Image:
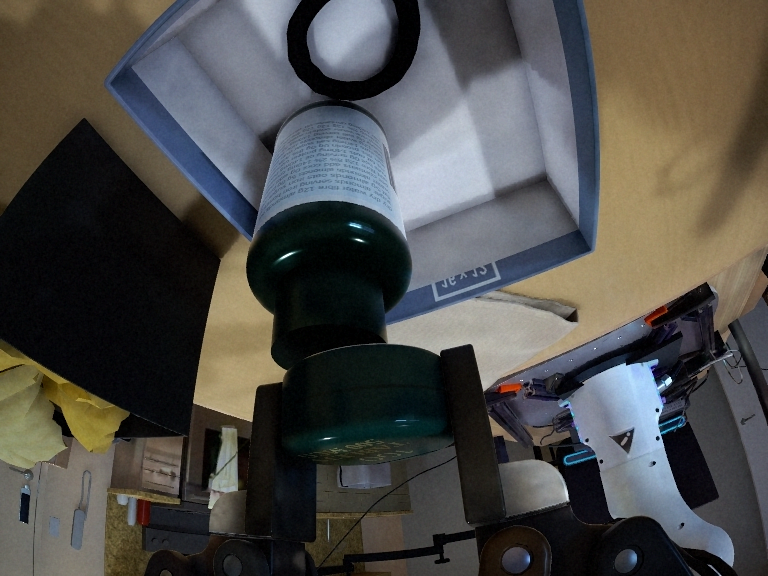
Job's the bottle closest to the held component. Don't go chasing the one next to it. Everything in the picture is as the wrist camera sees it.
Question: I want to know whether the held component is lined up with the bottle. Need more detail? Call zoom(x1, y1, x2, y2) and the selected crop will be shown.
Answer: zoom(200, 256, 520, 576)
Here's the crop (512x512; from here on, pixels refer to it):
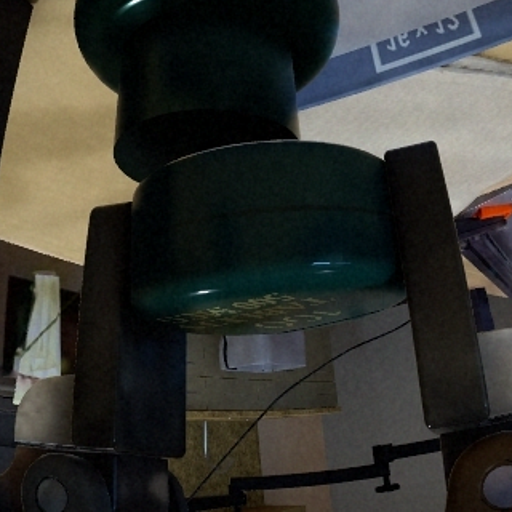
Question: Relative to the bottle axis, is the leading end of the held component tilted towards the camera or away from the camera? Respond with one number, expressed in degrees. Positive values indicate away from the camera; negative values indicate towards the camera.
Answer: -2
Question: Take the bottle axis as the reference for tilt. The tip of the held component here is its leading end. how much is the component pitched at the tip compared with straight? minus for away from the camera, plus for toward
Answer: +2°
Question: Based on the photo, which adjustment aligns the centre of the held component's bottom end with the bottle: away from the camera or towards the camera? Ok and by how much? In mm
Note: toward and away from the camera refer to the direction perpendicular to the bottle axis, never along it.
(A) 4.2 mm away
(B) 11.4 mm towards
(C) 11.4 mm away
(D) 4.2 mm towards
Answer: A
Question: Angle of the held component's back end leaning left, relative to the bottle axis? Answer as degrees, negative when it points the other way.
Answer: -1
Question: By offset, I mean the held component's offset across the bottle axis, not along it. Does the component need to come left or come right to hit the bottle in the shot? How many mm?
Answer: Left, 8.6 mm
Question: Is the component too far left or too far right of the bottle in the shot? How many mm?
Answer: Right, 8.6 mm
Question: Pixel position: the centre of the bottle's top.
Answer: (208, 159)
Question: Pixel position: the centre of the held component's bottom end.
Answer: (265, 198)
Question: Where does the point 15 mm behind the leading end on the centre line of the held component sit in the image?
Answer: (275, 295)
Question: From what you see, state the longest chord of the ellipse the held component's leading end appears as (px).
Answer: 264 px
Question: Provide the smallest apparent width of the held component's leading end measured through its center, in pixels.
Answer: 99 px
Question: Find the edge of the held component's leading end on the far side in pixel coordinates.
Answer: (262, 238)
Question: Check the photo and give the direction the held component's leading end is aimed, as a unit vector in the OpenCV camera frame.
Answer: [-0.11, -0.81, 0.58]
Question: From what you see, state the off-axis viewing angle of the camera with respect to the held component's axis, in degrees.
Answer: 69 degrees
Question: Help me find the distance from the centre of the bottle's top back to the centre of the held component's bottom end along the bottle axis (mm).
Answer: 9.2 mm
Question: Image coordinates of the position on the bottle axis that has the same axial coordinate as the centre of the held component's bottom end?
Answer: (209, 211)
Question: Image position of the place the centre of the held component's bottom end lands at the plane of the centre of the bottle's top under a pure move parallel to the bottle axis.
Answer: (261, 145)
